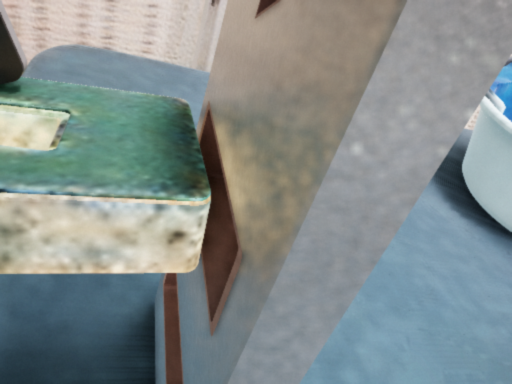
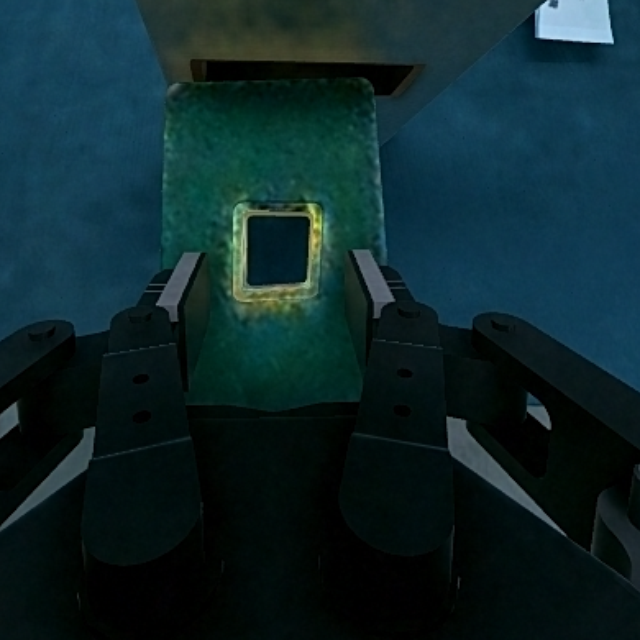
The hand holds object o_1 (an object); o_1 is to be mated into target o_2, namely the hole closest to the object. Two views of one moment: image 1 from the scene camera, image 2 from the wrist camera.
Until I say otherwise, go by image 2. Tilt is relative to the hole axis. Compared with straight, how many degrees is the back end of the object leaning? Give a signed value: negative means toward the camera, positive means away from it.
+3.0°
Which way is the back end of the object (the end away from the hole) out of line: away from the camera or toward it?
Away from the camera
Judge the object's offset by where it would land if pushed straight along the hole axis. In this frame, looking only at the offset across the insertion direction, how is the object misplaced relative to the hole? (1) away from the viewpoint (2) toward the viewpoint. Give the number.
2
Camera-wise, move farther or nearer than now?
Farther
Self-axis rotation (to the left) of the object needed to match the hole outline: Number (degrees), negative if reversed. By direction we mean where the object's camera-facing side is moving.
-5.1
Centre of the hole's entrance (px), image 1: (209,201)
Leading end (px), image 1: (194,175)
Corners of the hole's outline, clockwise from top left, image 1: (208,107), (239,250), (211,324), (192,172)
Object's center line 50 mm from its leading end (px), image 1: (34,162)
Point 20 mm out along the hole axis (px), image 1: (147,194)
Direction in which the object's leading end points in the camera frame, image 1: [0.95, 0.07, 0.30]
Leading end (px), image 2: (271,90)
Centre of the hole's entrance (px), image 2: (305,80)
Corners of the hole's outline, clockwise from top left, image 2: (200,61), (416,65), (390,95), (206,93)
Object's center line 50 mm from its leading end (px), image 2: (275,231)
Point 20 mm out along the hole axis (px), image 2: (306,133)
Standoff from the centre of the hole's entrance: 4 mm
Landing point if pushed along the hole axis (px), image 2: (271,78)
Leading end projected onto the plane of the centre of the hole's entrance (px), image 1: (206,176)
